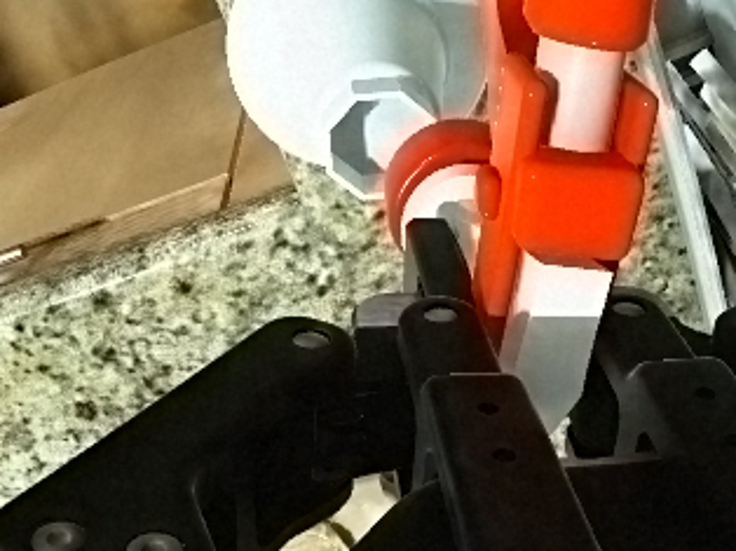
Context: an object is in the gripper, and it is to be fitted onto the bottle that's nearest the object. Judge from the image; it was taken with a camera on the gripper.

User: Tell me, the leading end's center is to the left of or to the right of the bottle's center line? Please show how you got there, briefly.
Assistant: Leading end at (456, 186), bottle at (381, 146)
Gap along the axis ≈ 5.1 mm
Pushed straight on, it lands at (453, 178)
Its miss has a component of 60.6 px to the right
Scale that way ≈ 4.38 px/mm
Offset = 60.6 / 4.38 = 13.8 mm
Final answer: Right
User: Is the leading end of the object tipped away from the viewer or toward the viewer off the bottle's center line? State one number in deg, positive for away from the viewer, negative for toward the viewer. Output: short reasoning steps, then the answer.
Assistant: If it were straight, the object would be seen about 26° from end-on
It's seen about 26° from end-on
Its rear end leans 26 - 26 = 0°
Final answer: 0
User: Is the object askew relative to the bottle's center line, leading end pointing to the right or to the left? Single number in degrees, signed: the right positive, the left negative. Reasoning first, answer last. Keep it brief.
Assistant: Leading end at (456, 186)
50 mm back along its center line: (494, 306)
If it were straight, that would be at (496, 302)
The difference has a component of 3.0 px to the left
At about 5.64 px/mm, that's 3.0 / 5.64 = 0.5 mm
Its rear end leans asin(0.5 / 50) = 1° that way, so its leading end points to the right
Final answer: +1
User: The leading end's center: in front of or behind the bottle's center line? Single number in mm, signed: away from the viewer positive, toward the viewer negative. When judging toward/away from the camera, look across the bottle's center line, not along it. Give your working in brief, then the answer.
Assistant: Leading end at (456, 186), bottle at (381, 146)
Gap along the axis ≈ 5.1 mm
Pushed straight on, it lands at (453, 178)
Its miss has a component of 49.6 px away from the viewer
Scale that way ≈ 4.03 px/mm
Offset = 49.6 / 4.03 = 12.3 mm
Final answer: +12.3
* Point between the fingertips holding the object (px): (478, 265)
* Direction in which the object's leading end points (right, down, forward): [0.01, -0.42, 0.91]
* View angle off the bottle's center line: 22°
